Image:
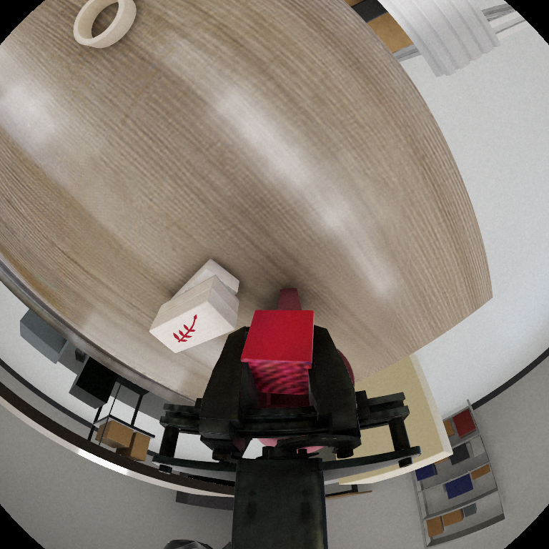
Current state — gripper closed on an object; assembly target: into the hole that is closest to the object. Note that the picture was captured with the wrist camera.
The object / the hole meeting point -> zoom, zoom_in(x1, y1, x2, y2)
zoom_in(230, 300, 350, 420)
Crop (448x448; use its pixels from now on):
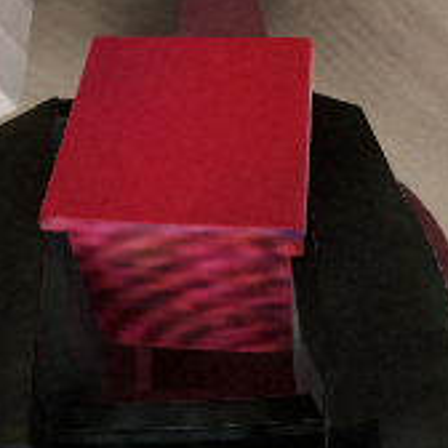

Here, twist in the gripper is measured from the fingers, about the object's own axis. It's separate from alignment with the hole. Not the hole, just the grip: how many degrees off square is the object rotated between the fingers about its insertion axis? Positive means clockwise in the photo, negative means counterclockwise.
8°

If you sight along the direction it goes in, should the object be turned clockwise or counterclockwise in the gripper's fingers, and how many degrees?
Counterclockwise, 8 degrees

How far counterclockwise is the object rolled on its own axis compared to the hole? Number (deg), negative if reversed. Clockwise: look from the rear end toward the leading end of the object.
-8

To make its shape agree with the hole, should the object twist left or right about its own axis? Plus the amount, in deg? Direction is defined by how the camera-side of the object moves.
Right, 8 degrees

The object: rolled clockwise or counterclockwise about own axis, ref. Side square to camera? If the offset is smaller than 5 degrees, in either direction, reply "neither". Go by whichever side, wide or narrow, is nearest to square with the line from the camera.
Clockwise

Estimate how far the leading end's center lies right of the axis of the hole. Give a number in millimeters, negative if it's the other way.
-3

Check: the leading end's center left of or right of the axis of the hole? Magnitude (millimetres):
Left, 3 mm

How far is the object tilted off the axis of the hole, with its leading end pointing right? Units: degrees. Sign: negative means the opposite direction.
0

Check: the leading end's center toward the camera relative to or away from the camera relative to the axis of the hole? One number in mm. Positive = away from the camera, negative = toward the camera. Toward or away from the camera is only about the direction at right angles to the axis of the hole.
-1
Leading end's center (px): (206, 258)
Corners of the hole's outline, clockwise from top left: (140, 221), (323, 208), (344, 378), (135, 391)
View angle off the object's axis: 34 degrees
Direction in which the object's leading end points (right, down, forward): [0.11, 0.83, 0.55]
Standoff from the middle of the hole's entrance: 13 mm
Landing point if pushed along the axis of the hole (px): (212, 303)
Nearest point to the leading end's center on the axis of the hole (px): (230, 251)
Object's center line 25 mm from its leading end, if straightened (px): (189, 144)
